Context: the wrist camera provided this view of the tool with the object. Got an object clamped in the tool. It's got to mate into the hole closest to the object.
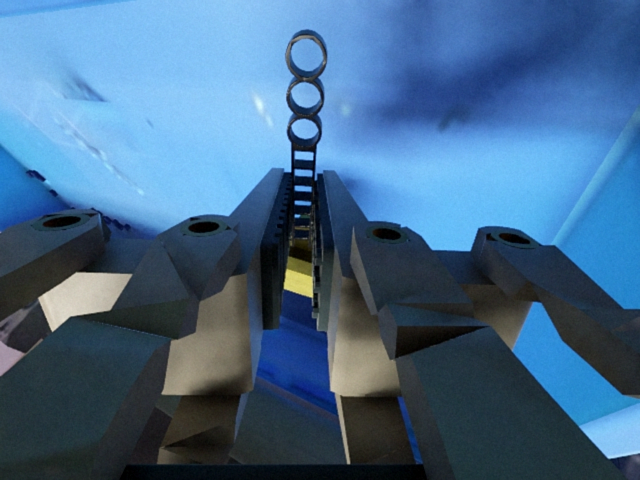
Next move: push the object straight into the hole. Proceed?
Not yet. Tilt the object's tail end 24° toward the viewer, pivoting on its leading end. Turn it 14° clockwise, as seen from its tail end. Then push it straight in.
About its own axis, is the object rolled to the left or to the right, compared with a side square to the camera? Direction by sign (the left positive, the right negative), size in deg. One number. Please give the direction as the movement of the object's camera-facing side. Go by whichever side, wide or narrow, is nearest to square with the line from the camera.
+3
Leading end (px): (301, 242)
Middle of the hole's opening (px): (300, 247)
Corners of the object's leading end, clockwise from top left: (292, 237), (311, 239), (310, 247), (291, 246)
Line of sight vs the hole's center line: 19°
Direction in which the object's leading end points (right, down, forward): [-0.06, 0.70, 0.71]
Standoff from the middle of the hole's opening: 4 mm
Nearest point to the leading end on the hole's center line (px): (300, 244)
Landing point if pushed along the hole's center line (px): (301, 245)
